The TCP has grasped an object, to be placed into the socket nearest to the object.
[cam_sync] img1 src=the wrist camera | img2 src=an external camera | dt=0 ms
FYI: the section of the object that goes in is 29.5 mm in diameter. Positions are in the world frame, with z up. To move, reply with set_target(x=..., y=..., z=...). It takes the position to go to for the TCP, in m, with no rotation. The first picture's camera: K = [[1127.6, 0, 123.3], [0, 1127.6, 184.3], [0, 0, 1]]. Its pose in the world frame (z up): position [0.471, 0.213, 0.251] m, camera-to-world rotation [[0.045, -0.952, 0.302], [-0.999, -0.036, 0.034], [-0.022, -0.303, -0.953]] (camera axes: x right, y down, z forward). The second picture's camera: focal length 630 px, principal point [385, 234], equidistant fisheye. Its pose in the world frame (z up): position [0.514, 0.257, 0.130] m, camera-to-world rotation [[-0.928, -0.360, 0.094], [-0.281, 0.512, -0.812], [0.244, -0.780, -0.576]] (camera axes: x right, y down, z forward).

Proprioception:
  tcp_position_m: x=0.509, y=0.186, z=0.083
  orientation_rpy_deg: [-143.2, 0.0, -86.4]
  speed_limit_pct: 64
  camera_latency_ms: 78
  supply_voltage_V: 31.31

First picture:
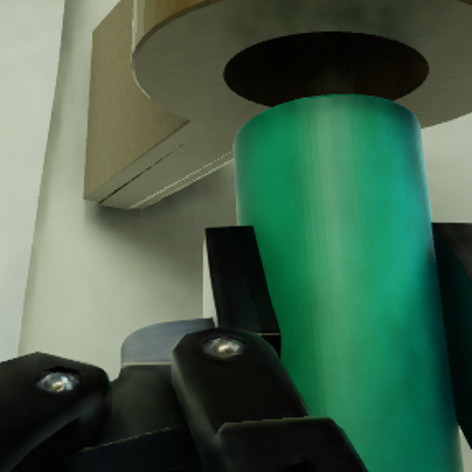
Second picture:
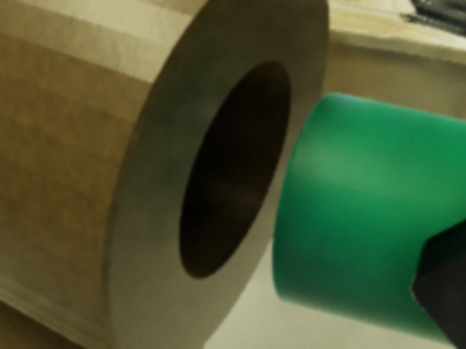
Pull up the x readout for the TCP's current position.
0.509
